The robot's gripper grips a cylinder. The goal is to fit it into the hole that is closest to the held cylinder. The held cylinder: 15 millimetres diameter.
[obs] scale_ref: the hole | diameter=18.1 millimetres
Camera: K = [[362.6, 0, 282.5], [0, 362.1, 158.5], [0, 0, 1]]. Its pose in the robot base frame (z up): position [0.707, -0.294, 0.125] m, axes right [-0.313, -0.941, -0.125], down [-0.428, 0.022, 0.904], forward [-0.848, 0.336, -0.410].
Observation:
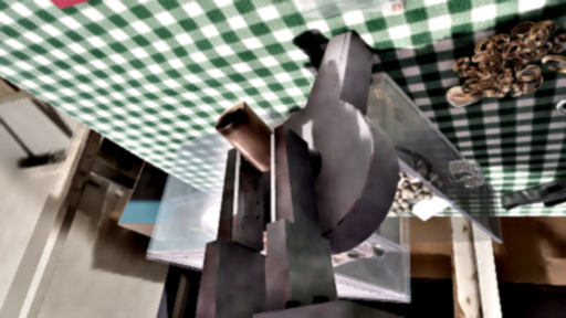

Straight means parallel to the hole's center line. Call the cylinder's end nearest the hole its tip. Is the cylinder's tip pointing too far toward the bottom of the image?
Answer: Yes

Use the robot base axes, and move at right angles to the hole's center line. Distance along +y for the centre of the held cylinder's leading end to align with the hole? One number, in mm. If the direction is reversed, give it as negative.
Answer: -6.2

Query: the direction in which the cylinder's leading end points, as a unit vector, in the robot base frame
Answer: [-0.88, -0.38, 0.27]

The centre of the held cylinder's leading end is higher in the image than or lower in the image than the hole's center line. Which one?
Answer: lower

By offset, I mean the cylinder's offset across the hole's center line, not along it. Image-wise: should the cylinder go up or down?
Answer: Up

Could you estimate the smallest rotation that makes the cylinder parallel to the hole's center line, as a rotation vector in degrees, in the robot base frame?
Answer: [7, -14, 1]

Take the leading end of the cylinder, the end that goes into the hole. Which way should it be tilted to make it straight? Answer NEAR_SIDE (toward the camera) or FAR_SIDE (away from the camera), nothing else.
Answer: FAR_SIDE

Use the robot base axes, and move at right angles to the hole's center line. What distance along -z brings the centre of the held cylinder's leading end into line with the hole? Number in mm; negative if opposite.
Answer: -0.7

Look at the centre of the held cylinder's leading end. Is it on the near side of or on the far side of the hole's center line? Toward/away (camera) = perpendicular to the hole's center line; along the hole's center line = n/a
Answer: far side

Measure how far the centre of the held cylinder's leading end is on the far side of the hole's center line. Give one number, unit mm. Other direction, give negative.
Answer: 6.2

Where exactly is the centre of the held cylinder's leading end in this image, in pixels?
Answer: (272, 158)

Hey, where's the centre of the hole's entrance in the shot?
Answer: (304, 167)

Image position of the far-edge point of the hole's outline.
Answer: (291, 160)

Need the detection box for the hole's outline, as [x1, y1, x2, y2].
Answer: [287, 147, 322, 188]

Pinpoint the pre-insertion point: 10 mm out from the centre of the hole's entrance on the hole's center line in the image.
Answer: (288, 158)

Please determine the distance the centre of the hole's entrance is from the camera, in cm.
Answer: 15.0 cm

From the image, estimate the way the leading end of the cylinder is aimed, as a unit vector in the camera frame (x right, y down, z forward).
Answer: [0.60, 0.62, 0.51]

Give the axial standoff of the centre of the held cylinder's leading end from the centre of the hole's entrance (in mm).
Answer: 12.0 mm

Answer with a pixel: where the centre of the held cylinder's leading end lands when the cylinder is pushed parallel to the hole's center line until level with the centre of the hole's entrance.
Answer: (292, 168)

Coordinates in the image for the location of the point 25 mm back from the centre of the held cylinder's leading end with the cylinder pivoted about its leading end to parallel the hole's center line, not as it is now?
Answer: (224, 131)

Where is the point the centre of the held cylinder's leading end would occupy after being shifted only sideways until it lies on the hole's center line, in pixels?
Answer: (284, 156)

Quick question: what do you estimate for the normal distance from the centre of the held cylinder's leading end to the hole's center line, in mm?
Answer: 6.8 mm
